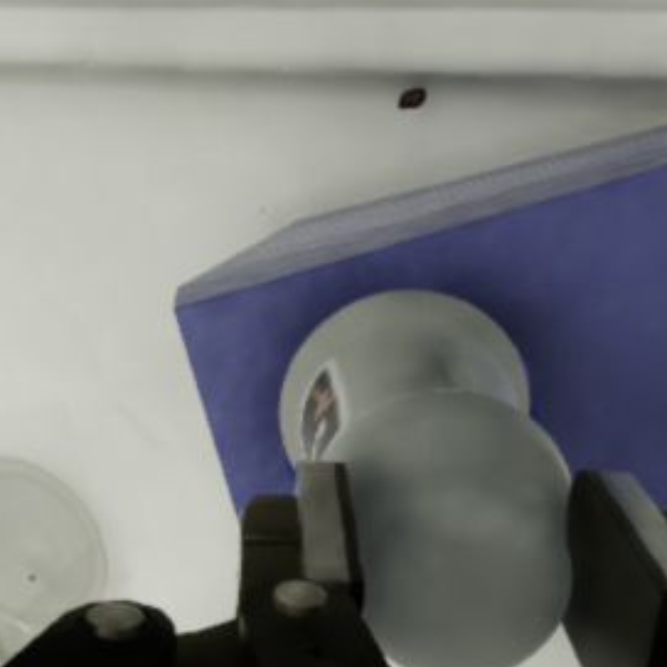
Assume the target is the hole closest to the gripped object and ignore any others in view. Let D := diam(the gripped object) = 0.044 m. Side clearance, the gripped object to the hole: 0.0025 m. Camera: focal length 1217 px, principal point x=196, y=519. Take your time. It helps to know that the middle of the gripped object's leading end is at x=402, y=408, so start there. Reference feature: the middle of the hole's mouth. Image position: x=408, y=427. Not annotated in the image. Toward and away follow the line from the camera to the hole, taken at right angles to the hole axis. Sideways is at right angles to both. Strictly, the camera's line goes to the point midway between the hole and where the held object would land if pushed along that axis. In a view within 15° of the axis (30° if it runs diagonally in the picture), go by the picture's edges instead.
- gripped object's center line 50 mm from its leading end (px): x=442, y=529
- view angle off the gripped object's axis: 21 deg
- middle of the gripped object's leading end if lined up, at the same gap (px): x=417, y=445
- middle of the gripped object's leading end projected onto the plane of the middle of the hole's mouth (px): x=393, y=392
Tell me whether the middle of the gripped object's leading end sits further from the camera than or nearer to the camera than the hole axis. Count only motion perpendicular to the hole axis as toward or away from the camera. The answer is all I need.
nearer
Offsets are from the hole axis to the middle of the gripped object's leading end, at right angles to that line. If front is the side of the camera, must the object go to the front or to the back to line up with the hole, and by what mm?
To the back, 8 mm.
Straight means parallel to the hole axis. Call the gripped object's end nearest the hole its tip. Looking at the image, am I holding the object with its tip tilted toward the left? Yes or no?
No
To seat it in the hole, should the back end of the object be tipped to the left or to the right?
right
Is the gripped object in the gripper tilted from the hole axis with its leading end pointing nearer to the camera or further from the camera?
nearer
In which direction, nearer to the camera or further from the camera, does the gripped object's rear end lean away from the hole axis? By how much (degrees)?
further, 3 deg
